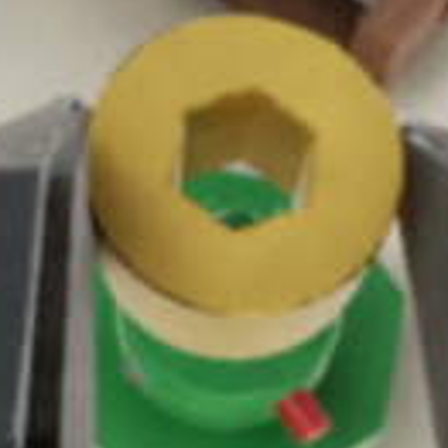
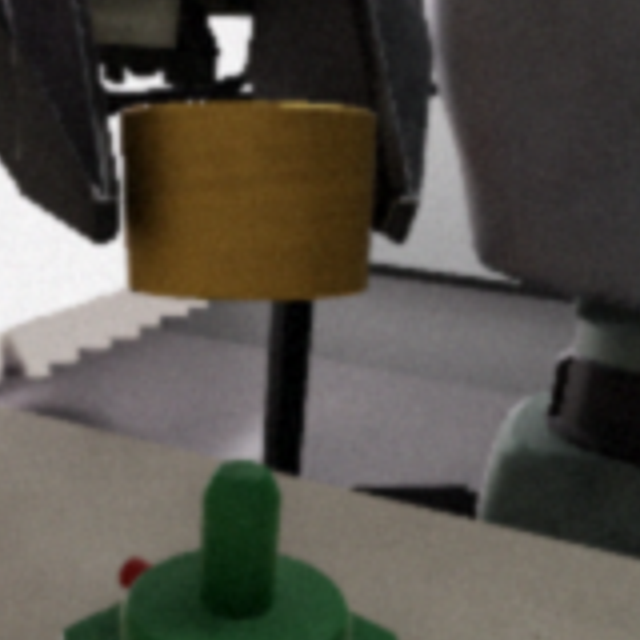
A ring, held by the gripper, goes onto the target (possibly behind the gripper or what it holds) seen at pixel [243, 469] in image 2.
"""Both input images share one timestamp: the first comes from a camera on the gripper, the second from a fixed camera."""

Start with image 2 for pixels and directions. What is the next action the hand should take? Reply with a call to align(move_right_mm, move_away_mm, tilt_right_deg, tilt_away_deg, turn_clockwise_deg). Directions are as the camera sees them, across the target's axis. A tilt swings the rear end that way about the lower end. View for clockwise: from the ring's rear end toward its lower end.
align(0.5, -7.3, 2, -7, 0)
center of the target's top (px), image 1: (237, 235)
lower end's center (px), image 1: (232, 223)
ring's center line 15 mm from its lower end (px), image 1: (242, 166)
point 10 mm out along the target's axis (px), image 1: (242, 194)
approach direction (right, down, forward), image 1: [0.04, 0.48, 0.88]
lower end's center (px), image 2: (247, 287)
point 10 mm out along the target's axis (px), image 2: (247, 382)
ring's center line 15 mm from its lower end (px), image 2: (248, 135)
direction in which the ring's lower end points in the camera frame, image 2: [-0.01, 0.93, 0.36]
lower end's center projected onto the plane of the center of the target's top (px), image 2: (240, 443)
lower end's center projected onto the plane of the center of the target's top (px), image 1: (224, 296)
